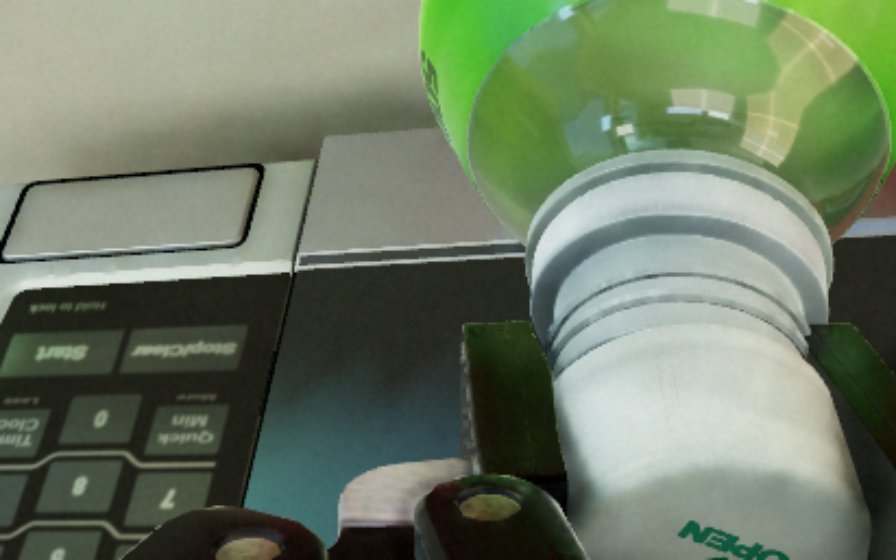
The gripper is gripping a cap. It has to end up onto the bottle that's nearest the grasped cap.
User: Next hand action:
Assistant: Swing the cap's back end 9° left and 7° away from the camera, pivoting on its leading end. Move the cap 2.0 mm away from the camera. Then slide it straight on.

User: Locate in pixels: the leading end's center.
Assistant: (677,433)

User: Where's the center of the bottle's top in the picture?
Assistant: (677,412)

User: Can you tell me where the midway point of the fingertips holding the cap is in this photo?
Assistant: (653,412)

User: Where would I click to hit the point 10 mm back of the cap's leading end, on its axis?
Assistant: (694,512)

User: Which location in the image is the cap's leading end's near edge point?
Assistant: (674,317)

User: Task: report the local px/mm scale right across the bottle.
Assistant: 10.3

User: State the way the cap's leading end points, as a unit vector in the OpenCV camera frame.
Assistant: [0.00, -0.57, 0.82]

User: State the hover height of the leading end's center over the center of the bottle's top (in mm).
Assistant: 4.1

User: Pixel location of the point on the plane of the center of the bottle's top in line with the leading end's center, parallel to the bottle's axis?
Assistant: (677,399)

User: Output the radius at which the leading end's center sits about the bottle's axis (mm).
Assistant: 2.0
